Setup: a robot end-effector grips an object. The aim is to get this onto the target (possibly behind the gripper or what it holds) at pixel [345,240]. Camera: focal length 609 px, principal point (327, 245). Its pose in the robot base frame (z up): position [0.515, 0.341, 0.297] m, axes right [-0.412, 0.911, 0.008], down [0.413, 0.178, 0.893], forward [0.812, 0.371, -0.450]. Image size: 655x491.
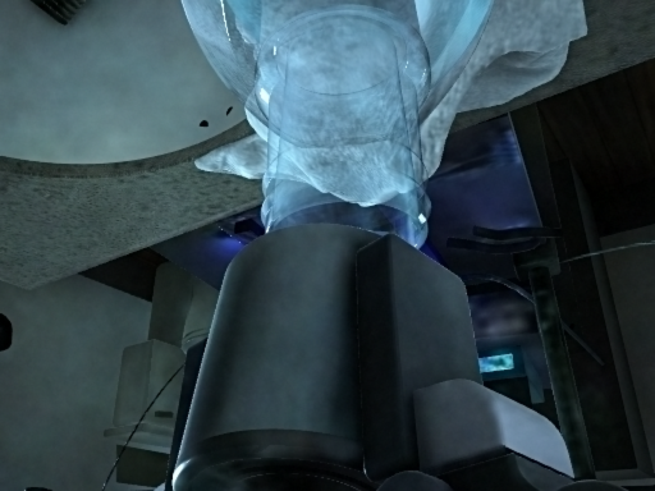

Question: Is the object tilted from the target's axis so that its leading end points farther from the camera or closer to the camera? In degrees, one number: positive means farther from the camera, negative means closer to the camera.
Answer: 18
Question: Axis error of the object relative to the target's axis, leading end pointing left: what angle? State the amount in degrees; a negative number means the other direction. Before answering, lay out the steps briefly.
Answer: Leading end at (330, 299)
30 mm back along its center line: (311, 439)
If it were straight, that would be at (332, 457)
The difference has a component of 18.4 px left
At about 5.85 px/mm, that's 18.4 / 5.85 = 3.1 mm
Its rear end leans asin(3.1 / 30) = 6° that way, so its leading end points right
So: -6
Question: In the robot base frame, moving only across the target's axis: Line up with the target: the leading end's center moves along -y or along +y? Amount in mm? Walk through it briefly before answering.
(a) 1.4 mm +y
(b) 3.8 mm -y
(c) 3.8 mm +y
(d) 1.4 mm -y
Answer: Move right ≈ 3.4 mm, along [-0.43, 0.90, 0.00]
Move farther from the camera ≈ 1.8 mm, along [0.90, 0.43, 0.00]
y: 3.4 × 0.9 + 1.8 × 0.43 = 3.8 mm
So: c
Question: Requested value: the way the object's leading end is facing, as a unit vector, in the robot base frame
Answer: [0.23, 0.23, -0.94]
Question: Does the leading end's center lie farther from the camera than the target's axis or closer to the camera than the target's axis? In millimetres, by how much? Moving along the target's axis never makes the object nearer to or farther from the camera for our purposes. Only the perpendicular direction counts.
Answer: 1.8 mm closer
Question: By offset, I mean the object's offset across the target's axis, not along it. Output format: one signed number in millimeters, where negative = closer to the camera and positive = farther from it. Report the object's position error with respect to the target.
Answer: -1.8
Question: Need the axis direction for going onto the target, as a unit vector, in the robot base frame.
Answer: [0.00, 0.00, -1.00]
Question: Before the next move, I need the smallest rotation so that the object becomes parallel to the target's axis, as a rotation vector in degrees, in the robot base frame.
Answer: [-13, 14, 0]
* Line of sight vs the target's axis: 63 degrees
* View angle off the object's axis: 51 degrees
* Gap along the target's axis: 14.1 mm
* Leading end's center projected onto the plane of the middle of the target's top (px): (329, 236)
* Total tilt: 19 degrees
